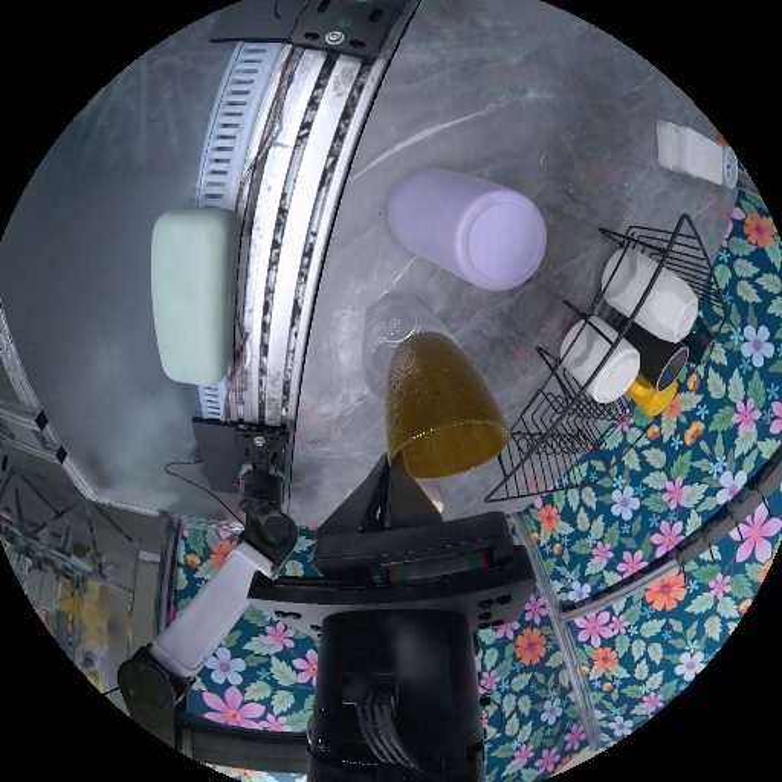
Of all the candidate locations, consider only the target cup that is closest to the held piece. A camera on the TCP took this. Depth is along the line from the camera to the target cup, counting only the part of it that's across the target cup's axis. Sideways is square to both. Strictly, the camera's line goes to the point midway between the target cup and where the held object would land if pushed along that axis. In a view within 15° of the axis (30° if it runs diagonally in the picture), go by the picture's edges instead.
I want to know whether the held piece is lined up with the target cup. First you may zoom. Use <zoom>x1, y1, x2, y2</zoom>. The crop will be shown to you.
<zoom>290, 220, 570, 500</zoom>
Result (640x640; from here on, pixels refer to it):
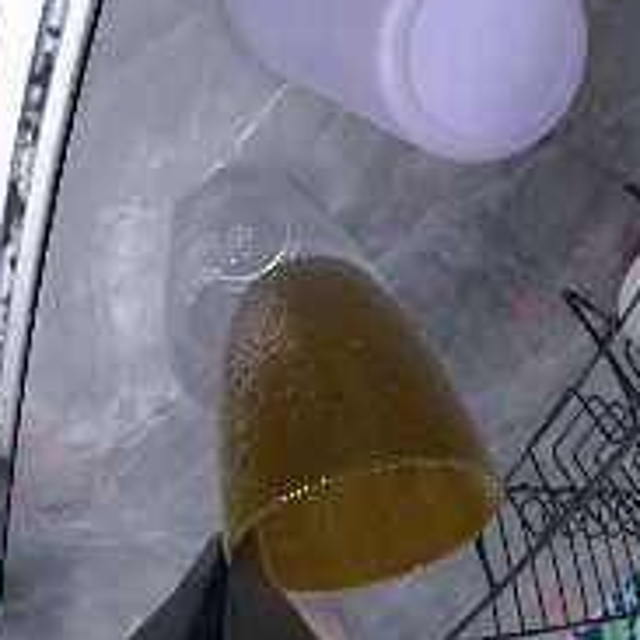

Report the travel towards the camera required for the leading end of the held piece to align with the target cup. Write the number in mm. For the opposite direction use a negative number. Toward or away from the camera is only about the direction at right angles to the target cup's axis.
-18.5

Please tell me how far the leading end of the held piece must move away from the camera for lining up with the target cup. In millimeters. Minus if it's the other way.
+18.5
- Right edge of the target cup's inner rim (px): (386, 301)
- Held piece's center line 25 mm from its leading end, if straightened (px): (329, 359)

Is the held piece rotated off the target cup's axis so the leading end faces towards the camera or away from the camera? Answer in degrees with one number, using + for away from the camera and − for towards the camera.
-8
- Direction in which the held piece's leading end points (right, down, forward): [-0.13, -0.78, 0.61]

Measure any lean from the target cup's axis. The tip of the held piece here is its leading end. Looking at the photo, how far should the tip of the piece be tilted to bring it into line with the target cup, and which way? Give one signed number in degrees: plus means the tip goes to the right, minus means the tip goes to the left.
-6°

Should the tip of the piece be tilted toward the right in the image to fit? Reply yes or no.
no
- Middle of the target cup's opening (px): (285, 345)

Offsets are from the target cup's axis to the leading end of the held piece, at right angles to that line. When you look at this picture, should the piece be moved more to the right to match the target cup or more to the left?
left

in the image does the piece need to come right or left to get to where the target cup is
left
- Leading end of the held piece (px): (306, 311)
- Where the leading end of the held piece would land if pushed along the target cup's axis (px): (298, 293)
